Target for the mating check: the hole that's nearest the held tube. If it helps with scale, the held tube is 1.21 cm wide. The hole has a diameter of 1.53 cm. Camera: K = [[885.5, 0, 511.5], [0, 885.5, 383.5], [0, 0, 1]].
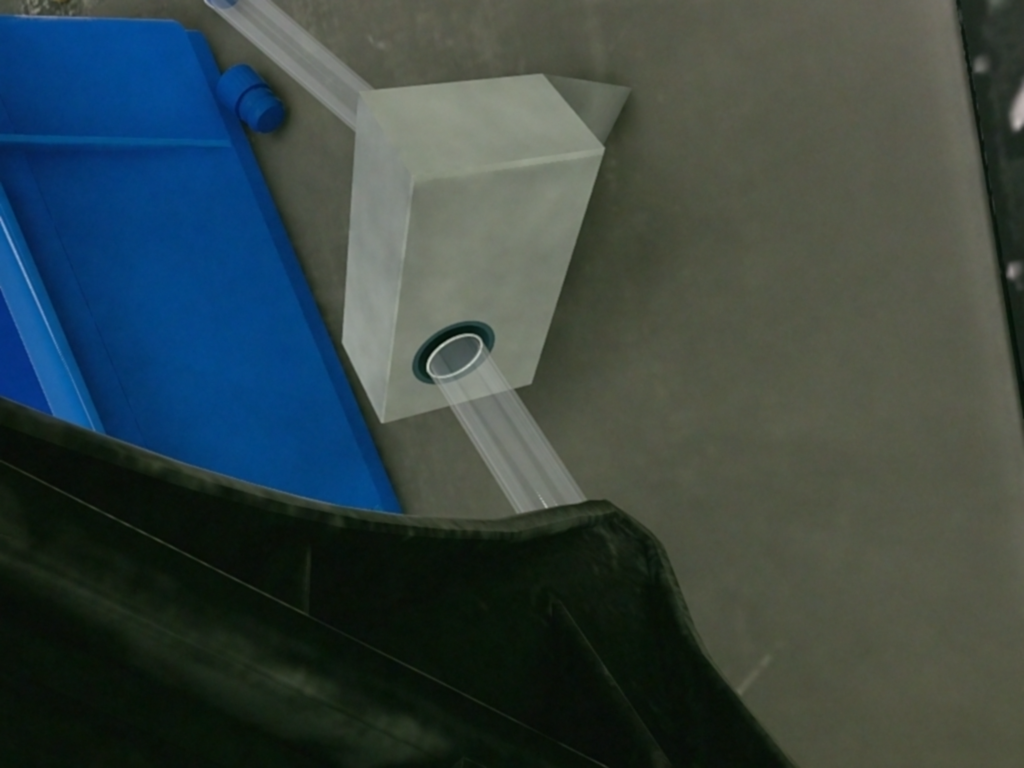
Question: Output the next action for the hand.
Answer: Swing the held tube's tail end 2° to the left and 3° nearer to the camera, pivoting on its leading end. Then guide it straight in.
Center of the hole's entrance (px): (454, 353)
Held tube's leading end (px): (454, 355)
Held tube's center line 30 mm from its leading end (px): (532, 476)
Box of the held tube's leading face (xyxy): [426, 333, 481, 377]
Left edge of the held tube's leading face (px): (428, 372)
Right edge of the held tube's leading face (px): (481, 339)
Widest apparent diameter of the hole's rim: 78 px
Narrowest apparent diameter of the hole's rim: 45 px
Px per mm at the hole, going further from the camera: 2.9
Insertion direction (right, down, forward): [-0.44, -0.73, 0.52]
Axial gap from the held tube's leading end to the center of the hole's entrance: 1 mm
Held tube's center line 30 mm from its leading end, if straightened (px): (523, 476)
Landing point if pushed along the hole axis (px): (452, 352)
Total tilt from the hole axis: 4°
